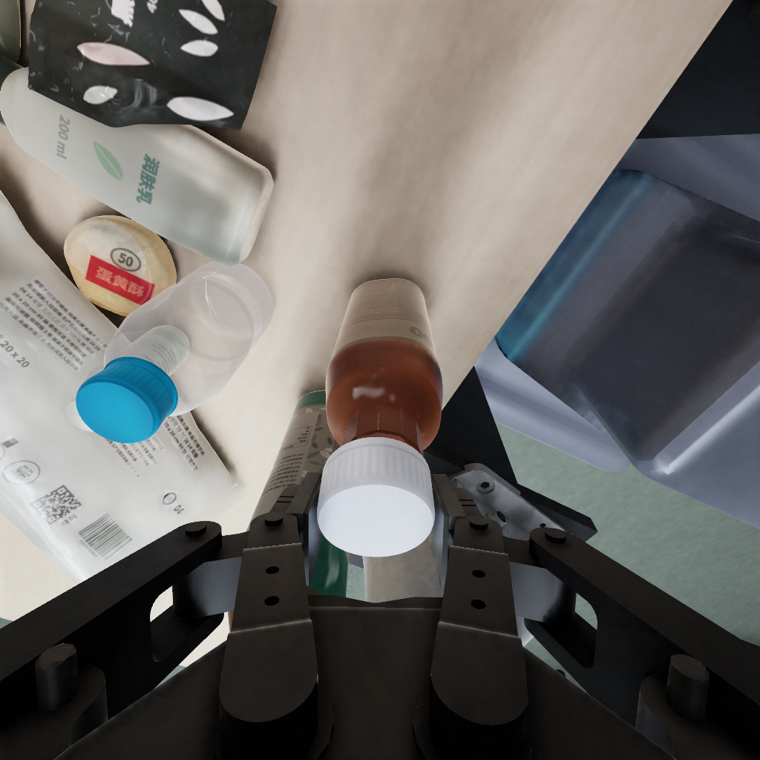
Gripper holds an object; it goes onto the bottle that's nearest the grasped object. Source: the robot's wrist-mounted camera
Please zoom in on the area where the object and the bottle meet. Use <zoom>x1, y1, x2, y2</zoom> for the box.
<zoom>280, 400, 480, 600</zoom>
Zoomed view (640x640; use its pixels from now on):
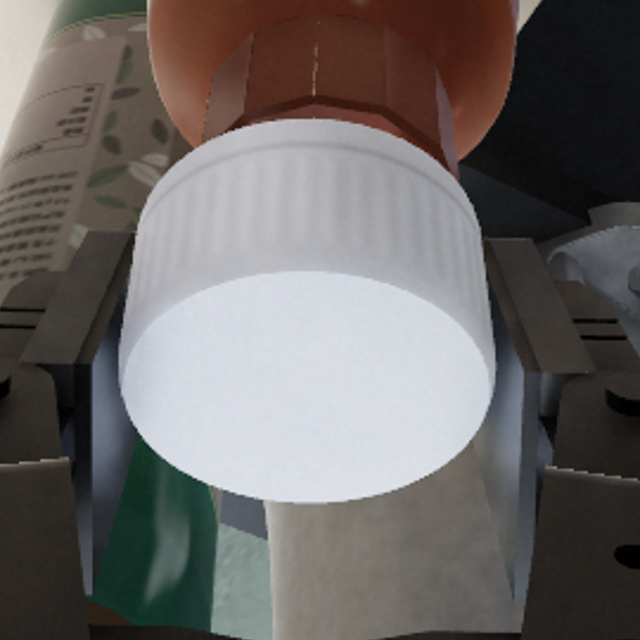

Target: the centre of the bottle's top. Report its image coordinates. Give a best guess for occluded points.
x=324, y=204

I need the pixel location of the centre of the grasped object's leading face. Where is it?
x=309, y=239

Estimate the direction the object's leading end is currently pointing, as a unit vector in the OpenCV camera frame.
[0.01, -0.56, 0.83]

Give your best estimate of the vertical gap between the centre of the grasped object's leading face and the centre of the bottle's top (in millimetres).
10.3

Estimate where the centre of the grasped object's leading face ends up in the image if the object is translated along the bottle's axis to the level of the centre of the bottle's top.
x=312, y=179

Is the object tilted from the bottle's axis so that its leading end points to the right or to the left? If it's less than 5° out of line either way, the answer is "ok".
ok

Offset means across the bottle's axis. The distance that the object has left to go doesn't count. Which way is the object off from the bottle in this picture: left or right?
left

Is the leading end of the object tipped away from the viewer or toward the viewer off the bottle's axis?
Toward

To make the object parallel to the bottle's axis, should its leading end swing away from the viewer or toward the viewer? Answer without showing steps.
Away

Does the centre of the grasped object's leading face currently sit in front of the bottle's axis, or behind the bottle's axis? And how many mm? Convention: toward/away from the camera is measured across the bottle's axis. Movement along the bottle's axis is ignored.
3.9 mm in front

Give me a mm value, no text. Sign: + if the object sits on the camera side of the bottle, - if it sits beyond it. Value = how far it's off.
3.9
